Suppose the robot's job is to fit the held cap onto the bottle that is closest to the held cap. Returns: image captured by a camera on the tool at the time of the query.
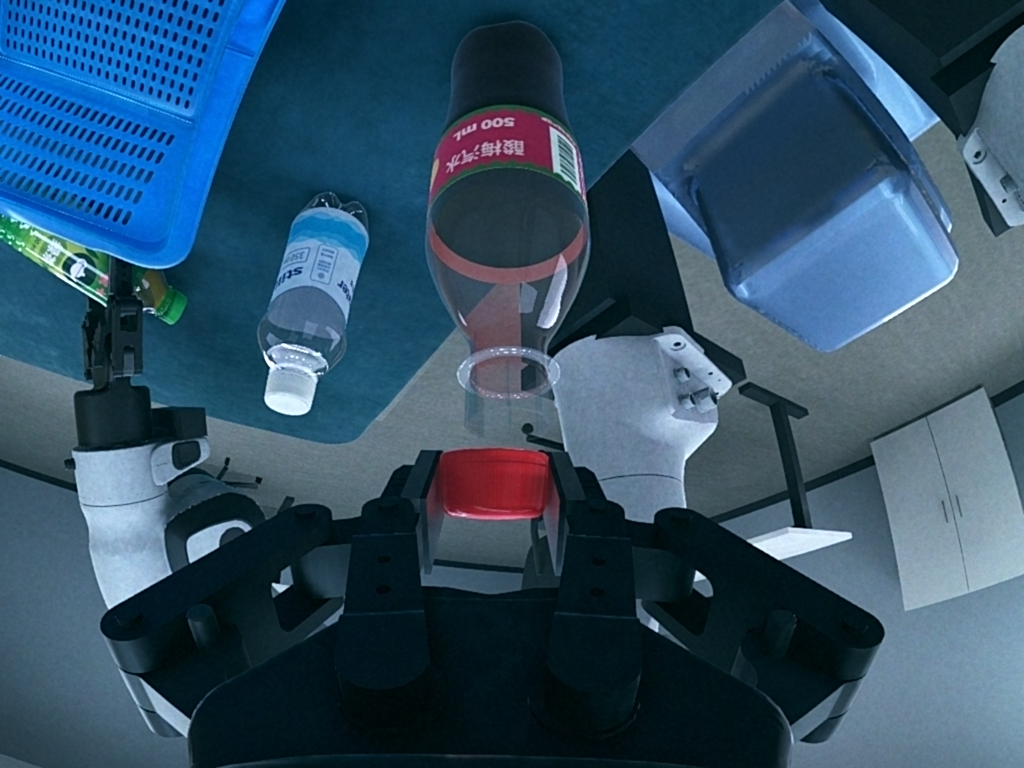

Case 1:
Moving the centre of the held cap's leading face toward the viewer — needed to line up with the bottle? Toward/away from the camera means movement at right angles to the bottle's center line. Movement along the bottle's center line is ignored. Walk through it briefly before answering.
Leading end at [494, 456], bottle at [509, 426]
Gap along the axis ≈ 7.8 mm
Pushed straight on, it lands at [494, 431]
Its miss has a component of 5.6 px away from the viewer
Scale that way ≈ 1.39 px/mm
Offset = 5.6 / 1.39 = 4.0 mm
=> Yes
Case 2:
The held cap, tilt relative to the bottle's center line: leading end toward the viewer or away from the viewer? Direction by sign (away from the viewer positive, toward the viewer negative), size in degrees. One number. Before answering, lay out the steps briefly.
If it were straight, the held cap would be seen about 69° from end-on
It's seen about 82° from end-on
Its tail end leans 82 - 69 = 13° away from the viewer, so its leading end points toward the viewer
=> -13
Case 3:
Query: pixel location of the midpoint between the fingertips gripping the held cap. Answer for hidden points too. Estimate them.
[494, 488]
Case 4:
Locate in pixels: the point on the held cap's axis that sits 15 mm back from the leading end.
[493, 507]
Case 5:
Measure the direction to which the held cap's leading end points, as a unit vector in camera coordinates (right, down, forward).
[0.00, -0.96, 0.28]
